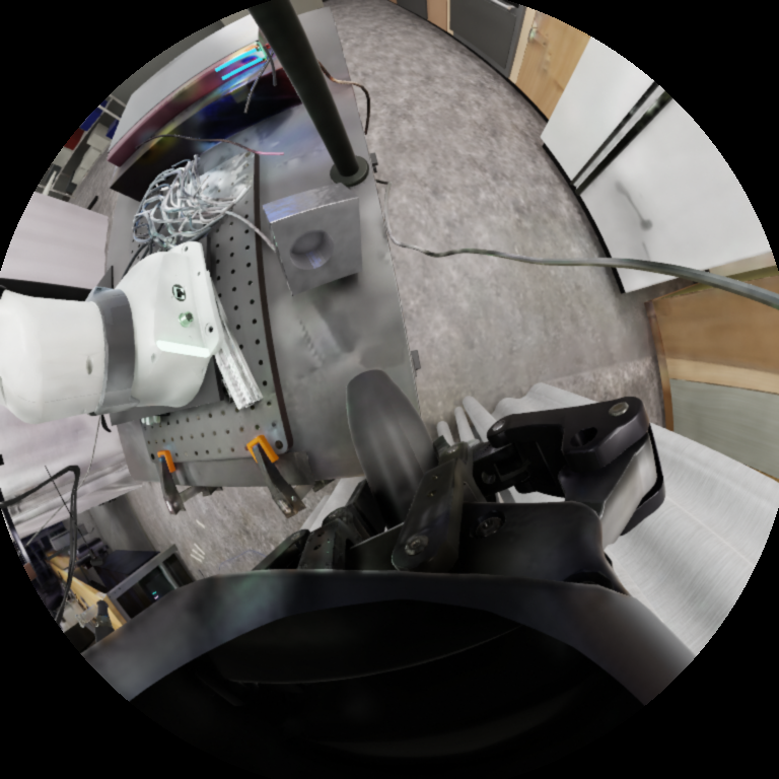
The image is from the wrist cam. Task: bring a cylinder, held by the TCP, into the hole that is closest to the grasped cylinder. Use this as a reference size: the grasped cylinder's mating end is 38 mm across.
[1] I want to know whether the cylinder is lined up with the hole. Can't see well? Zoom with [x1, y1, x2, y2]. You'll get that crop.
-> [110, 110, 550, 550]
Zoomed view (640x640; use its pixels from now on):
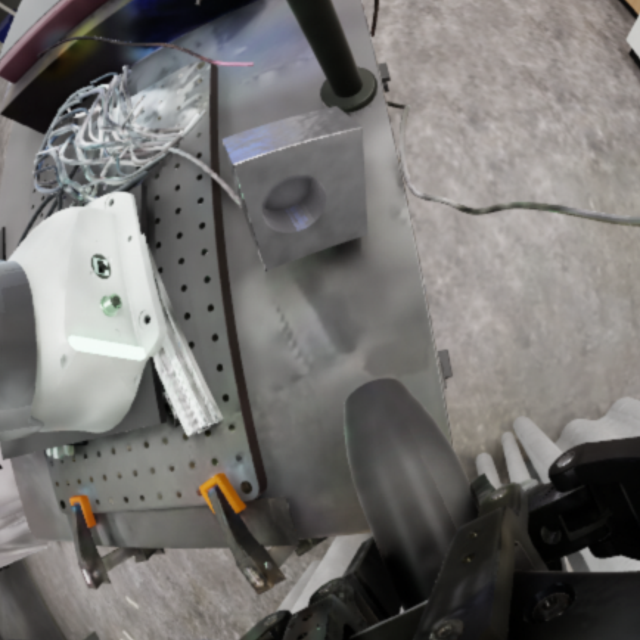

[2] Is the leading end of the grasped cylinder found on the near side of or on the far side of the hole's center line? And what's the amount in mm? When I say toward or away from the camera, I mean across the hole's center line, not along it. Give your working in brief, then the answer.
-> Leading end at (372, 394), hole at (294, 204)
Gap along the axis ≈ 145.8 mm
Pushed straight in, it lands at (272, 207)
Its miss has a component of 9.0 px to the near side
Scale that way ≈ 1.29 px/mm
Offset = 9.0 / 1.29 = 7.0 mm
So: near side, 7.0 mm

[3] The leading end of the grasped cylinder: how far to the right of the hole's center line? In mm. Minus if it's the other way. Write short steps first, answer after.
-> Leading end at (372, 394), hole at (294, 204)
Gap along the axis ≈ 145.8 mm
Pushed straight in, it lands at (272, 207)
Its miss has a component of 21.0 px left
Scale that way ≈ 1.64 px/mm
Offset = 21.0 / 1.64 = 12.8 mm
So: -12.8

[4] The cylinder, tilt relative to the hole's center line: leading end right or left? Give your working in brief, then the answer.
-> Leading end at (372, 394)
50 mm back along its center line: (422, 511)
If it were straight, that would be at (434, 505)
The difference has a component of 13.1 px left
At about 2.83 px/mm, that's 13.1 / 2.83 = 4.6 mm
Its back end leans asin(4.6 / 50) = 5° that way, so its leading end points right
So: right
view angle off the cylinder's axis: 63°
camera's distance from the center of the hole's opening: 26.5 cm
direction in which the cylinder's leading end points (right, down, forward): [-0.38, -0.83, 0.41]
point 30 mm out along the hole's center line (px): (309, 229)
